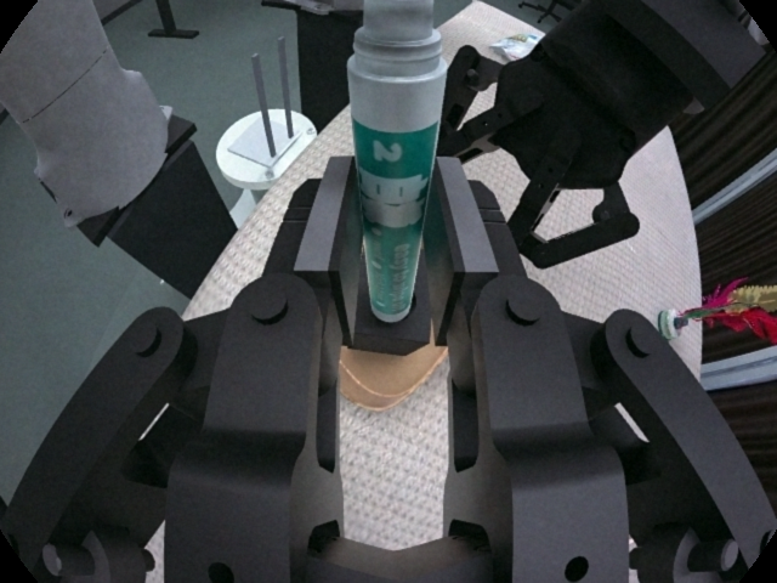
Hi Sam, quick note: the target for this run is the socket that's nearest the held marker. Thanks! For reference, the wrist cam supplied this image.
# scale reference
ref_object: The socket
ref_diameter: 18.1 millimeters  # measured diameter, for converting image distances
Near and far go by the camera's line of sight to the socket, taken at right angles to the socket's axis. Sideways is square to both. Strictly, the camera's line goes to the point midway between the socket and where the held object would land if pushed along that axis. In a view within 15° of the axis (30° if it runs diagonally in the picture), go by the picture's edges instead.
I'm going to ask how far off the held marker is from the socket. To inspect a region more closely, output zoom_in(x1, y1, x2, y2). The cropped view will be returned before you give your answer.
zoom_in(300, 200, 470, 370)
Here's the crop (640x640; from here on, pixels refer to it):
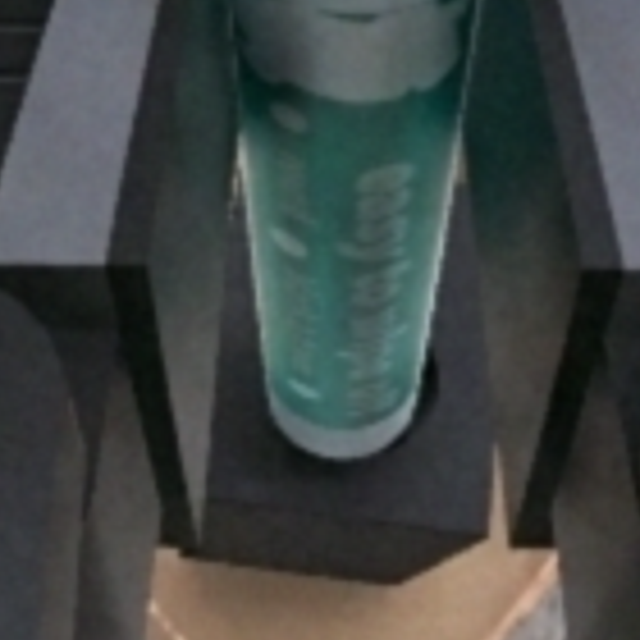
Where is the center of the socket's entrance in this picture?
(364, 377)
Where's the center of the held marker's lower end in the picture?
(342, 389)
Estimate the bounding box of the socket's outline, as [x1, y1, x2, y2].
[287, 305, 438, 452]
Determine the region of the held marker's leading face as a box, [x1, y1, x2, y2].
[268, 322, 416, 460]
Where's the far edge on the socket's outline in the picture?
(401, 317)
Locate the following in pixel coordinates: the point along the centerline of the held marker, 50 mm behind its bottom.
(349, 141)
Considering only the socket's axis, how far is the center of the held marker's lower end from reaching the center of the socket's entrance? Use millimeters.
4.9 mm
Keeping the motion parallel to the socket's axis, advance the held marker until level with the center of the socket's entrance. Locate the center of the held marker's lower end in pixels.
(335, 400)
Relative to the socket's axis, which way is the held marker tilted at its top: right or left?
left
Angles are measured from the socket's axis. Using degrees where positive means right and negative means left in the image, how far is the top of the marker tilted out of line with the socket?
-10°
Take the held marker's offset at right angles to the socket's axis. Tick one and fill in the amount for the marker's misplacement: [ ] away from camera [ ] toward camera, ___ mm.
Toward camera, 4.3 mm
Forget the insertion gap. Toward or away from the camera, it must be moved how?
Away from the camera
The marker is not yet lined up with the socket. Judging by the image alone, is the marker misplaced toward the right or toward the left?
Toward the left
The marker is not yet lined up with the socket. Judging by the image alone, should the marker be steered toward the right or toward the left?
Toward the right
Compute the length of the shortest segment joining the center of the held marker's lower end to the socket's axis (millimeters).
4.5 mm
